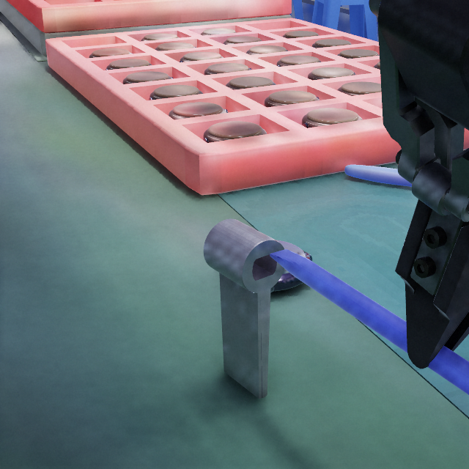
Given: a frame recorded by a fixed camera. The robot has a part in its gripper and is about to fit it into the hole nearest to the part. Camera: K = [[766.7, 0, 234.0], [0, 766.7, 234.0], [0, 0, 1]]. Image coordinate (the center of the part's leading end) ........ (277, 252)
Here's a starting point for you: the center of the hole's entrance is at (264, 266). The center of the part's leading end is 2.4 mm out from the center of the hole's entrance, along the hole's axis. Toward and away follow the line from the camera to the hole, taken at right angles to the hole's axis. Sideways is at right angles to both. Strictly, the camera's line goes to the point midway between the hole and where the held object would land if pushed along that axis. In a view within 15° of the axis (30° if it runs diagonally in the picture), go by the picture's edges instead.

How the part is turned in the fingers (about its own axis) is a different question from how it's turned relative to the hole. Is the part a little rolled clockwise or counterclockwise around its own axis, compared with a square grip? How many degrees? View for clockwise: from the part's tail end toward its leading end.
1° clockwise

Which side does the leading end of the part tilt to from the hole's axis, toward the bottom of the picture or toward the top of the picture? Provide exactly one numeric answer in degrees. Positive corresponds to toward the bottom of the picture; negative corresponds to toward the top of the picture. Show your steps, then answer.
Leading end at (277, 252)
50 mm back along its center line: (367, 311)
If it were straight, that would be at (372, 302)
The difference has a component of 9.6 px toward the bottom of the picture
At about 2.96 px/mm, that's 9.6 / 2.96 = 3.2 mm
Its tail end leans asin(3.2 / 50) = 4° that way, so its leading end points toward the top of the picture
Answer: -4

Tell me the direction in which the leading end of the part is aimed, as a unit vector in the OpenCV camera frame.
[-0.56, -0.38, 0.73]

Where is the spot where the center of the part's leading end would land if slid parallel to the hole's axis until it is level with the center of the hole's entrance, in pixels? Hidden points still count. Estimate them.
(273, 250)

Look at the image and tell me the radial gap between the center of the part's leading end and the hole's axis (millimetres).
7.4
